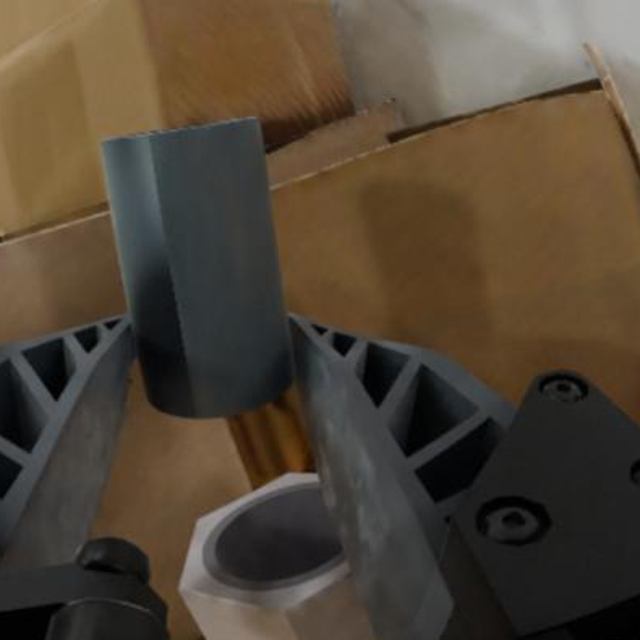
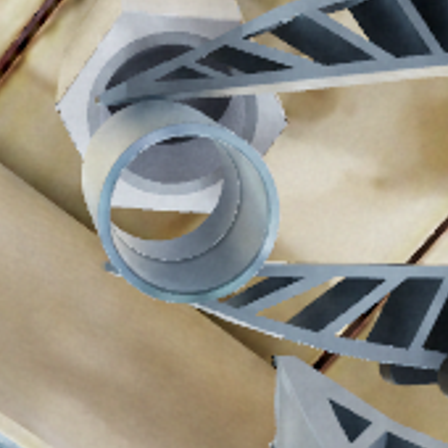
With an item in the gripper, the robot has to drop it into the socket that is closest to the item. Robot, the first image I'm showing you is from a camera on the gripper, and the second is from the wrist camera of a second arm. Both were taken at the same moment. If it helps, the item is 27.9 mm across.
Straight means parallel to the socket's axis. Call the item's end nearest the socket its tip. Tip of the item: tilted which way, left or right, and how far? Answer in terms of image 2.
5.4° to the left
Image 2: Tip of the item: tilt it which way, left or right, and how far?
5.4° to the right
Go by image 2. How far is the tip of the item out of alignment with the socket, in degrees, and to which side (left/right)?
5.4 degrees, left
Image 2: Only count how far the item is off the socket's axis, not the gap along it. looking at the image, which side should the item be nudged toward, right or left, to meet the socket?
right
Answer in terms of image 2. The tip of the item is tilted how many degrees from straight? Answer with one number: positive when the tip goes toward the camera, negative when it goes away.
-10.2°
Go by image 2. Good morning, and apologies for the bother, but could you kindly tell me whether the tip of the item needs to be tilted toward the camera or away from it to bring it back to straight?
Toward
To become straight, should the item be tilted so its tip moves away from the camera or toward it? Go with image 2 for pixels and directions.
It should be tilted so its tip moves toward the camera.
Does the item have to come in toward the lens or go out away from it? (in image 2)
in
